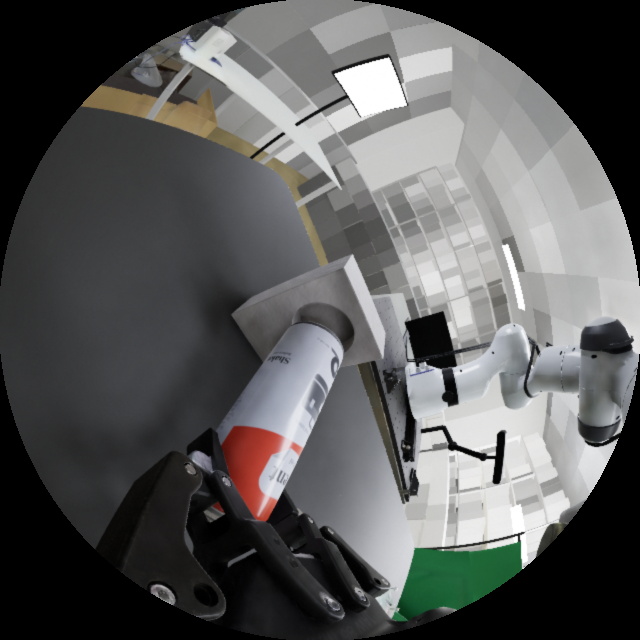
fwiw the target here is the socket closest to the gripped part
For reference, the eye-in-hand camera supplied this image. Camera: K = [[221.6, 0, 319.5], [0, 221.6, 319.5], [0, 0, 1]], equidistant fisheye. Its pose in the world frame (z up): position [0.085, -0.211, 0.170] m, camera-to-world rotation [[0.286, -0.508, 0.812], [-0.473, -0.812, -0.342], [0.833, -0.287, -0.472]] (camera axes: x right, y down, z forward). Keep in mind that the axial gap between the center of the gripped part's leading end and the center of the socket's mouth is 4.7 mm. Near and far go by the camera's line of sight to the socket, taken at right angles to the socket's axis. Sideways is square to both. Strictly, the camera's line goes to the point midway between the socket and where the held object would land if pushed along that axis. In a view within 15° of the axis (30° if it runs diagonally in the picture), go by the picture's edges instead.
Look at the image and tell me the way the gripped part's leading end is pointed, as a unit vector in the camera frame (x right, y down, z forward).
[0.36, -0.59, 0.72]
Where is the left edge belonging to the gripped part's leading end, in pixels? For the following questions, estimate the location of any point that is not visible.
(288,330)
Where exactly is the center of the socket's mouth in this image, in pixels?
(322,331)
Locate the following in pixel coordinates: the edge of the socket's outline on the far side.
(311,352)
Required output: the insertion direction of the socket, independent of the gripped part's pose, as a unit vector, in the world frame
[1.00, 0.00, 0.00]
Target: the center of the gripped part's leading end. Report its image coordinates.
(314,344)
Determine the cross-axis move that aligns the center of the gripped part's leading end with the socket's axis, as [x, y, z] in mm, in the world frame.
[0.0, 7.4, 10.0]
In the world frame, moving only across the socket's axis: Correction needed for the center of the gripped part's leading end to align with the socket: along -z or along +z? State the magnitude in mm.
+z, 10.0 mm
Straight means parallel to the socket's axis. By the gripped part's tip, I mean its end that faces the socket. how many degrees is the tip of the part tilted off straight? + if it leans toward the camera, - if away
+8.3°
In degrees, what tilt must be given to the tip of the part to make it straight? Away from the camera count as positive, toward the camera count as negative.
+8.3°
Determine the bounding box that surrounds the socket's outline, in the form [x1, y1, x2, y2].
[291, 302, 354, 357]
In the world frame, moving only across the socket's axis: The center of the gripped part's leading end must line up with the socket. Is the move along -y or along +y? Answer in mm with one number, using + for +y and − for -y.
7.4
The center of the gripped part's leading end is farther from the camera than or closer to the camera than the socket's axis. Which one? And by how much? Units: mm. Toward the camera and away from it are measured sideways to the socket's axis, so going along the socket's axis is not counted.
Farther, 12.4 mm
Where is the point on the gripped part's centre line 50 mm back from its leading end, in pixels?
(288,392)
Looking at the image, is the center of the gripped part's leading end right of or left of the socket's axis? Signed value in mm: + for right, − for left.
-0.5
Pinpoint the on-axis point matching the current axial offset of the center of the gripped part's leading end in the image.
(320,335)
